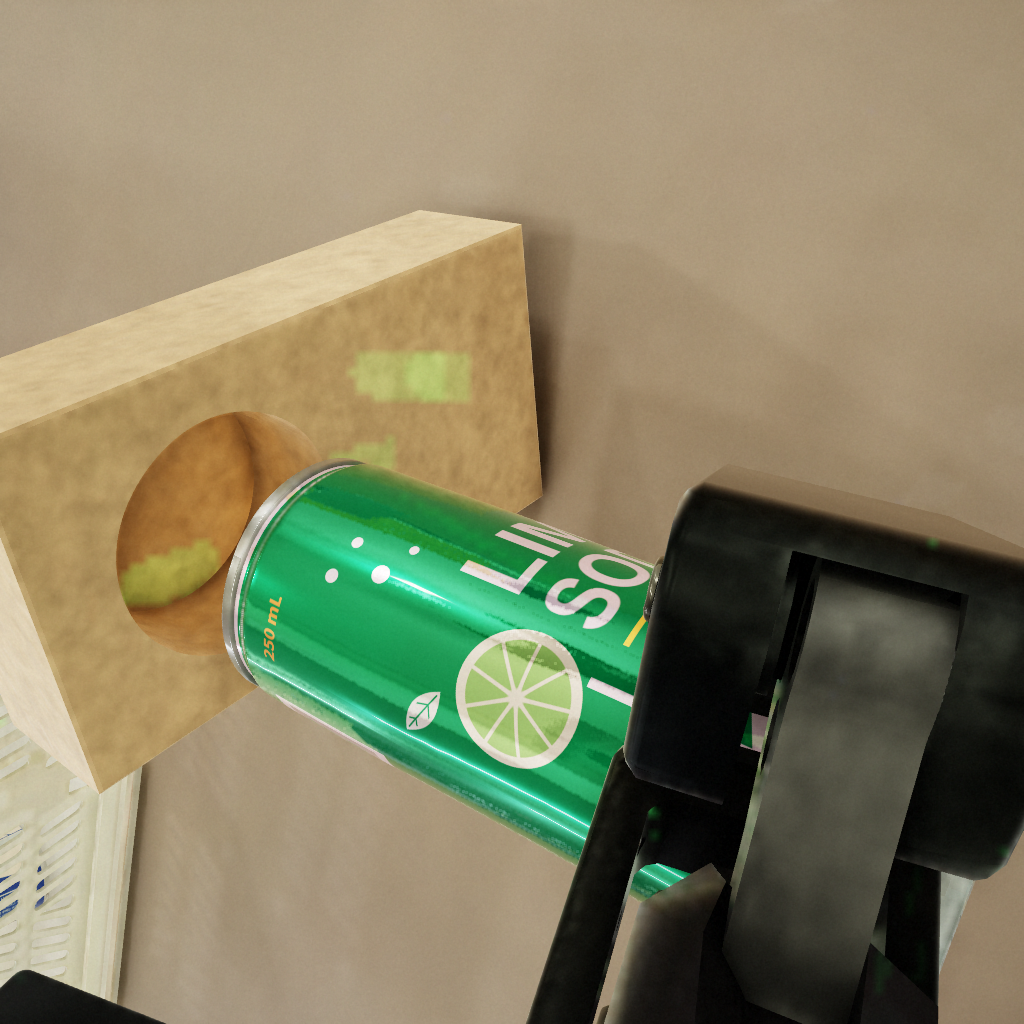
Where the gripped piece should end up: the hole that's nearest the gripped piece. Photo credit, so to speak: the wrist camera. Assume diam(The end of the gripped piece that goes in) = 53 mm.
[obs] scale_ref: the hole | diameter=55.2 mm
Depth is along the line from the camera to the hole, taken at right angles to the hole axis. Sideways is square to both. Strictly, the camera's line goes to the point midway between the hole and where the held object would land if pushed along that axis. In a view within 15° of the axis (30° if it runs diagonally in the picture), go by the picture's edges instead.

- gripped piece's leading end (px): (313, 573)
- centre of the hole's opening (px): (233, 535)
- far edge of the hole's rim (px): (315, 574)
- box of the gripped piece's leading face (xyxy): [219, 457, 392, 687]
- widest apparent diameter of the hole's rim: 257 px
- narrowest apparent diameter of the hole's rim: 199 px
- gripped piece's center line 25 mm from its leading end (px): (406, 615)
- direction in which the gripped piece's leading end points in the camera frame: [-0.82, -0.31, 0.48]
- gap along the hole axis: 21.5 mm
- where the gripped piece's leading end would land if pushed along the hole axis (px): (250, 543)

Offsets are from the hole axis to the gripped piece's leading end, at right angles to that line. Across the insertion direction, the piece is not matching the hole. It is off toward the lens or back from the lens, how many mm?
Back from the lens, 5.2 mm.

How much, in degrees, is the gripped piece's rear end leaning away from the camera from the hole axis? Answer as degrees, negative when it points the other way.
+8

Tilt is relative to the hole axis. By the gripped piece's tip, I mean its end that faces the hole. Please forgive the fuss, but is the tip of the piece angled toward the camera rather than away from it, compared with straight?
Yes

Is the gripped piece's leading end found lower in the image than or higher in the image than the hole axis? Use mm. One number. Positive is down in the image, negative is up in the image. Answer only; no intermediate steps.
+0.1

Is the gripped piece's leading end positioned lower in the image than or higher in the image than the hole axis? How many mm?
0.1 mm lower
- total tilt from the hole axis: 8°
